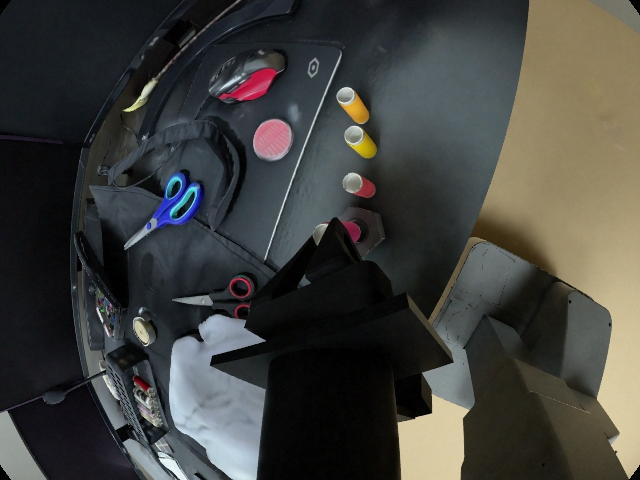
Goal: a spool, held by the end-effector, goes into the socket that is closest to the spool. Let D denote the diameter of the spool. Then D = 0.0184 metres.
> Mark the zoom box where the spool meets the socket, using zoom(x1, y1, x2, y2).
zoom(310, 180, 410, 280)
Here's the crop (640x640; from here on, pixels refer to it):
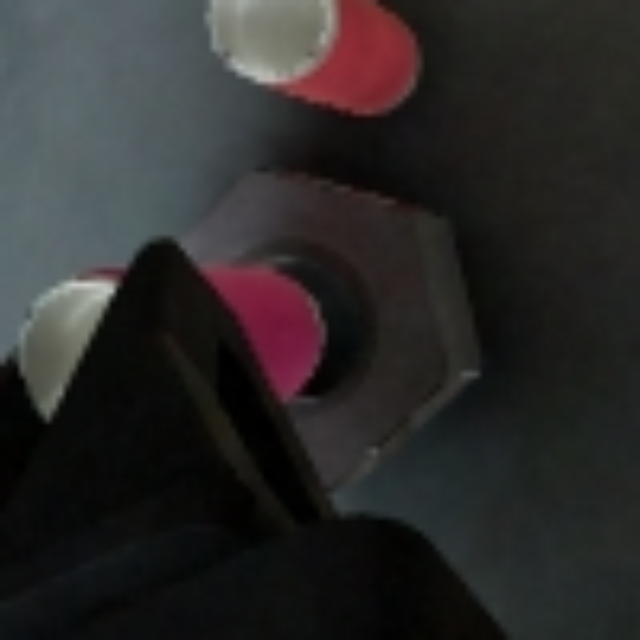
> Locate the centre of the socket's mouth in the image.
(290, 329)
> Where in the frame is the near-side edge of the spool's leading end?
(324, 326)
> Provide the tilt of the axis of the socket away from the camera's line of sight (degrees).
16°
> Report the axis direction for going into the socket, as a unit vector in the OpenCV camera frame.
[0.39, -0.07, 0.92]
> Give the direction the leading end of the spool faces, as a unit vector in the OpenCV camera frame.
[0.42, -0.07, 0.90]
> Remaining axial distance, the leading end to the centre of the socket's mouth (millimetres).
Can't tell exactly from this far: probably 10 to 36 mm. A closer look would settle it.
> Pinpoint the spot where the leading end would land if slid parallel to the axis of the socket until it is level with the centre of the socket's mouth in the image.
(303, 329)
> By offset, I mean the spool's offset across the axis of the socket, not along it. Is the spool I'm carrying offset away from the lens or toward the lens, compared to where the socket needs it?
It's offset toward the lens.
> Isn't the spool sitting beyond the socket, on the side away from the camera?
No
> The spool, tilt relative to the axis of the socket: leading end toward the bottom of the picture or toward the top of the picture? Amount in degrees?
Can't tell exactly from this view: somewhere between 22° up and 21° down. A closer look or another angle would help.
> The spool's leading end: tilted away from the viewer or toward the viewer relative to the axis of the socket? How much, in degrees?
Hard to tell from this view: somewhere between 9° toward and 34° away. A closer look or another angle would help.
